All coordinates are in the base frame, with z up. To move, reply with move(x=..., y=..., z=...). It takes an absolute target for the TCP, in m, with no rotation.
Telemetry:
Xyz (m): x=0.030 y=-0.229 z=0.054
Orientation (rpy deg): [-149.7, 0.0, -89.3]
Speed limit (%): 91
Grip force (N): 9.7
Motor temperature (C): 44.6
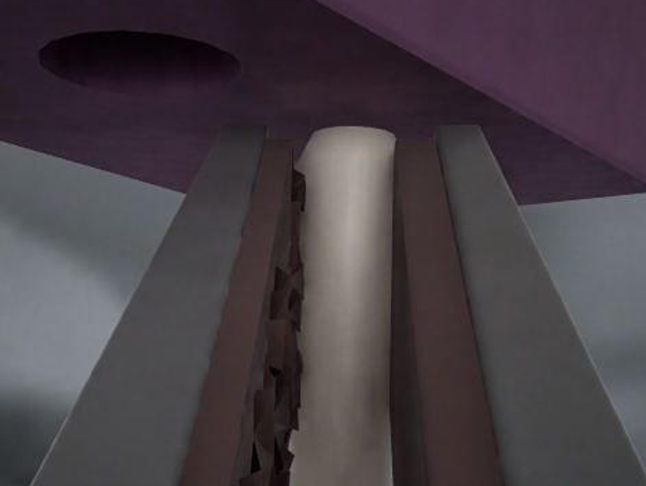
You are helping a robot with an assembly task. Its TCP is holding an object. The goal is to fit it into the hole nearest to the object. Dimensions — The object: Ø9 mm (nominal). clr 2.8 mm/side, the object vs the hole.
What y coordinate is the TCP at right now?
-0.229 m
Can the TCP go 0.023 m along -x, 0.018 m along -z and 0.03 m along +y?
move(x=0.007, y=-0.199, z=0.036)
